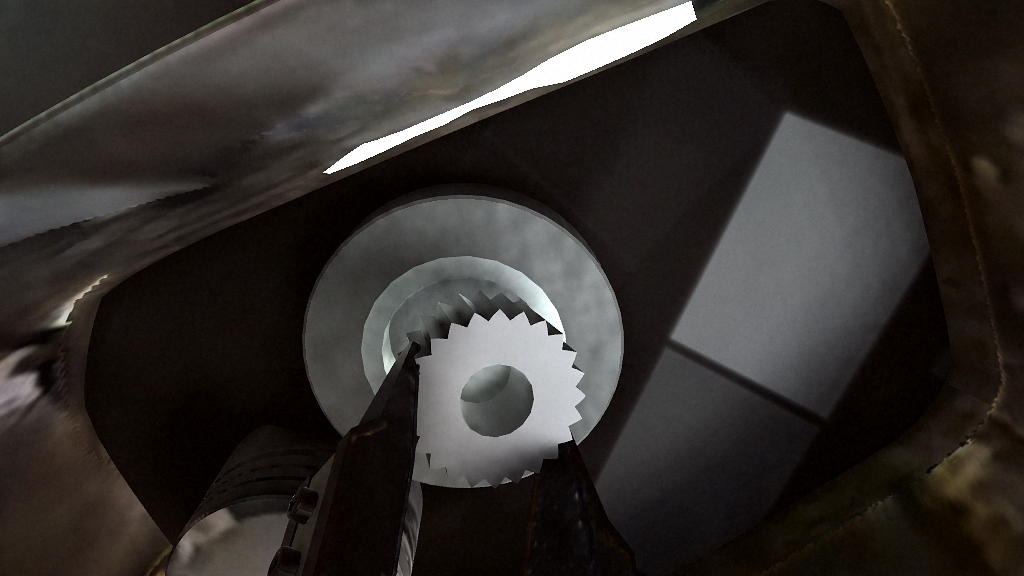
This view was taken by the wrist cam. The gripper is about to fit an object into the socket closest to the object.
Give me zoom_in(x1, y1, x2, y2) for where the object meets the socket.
zoom_in(280, 150, 660, 530)
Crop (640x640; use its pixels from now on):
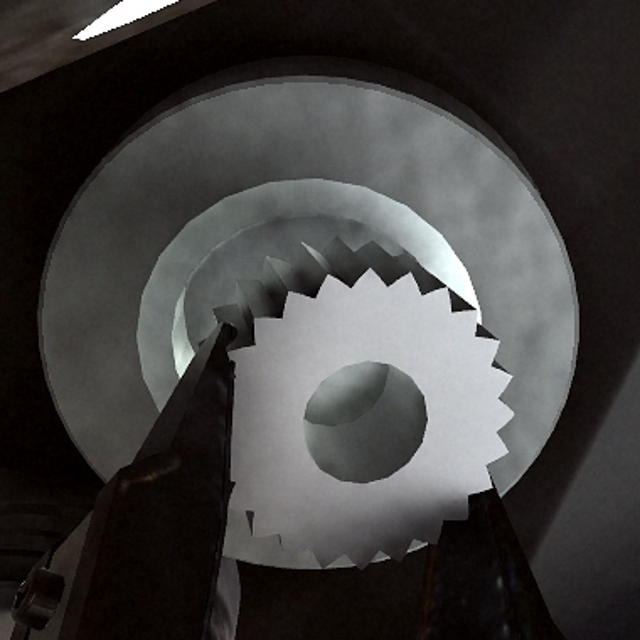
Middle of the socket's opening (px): (310, 343)
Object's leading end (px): (334, 372)
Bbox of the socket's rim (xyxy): [171, 212, 448, 464]
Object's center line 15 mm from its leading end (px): (356, 408)
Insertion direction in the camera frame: [-0.03, -0.33, 0.94]
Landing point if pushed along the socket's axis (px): (335, 322)

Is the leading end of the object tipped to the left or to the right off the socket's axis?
Left

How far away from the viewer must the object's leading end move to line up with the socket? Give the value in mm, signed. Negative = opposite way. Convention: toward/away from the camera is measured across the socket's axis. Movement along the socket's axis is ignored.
4.0

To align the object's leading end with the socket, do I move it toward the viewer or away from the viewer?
Away

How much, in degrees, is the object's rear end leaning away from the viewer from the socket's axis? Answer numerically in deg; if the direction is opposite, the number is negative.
-9

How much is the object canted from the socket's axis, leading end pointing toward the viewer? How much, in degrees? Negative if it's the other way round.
-9
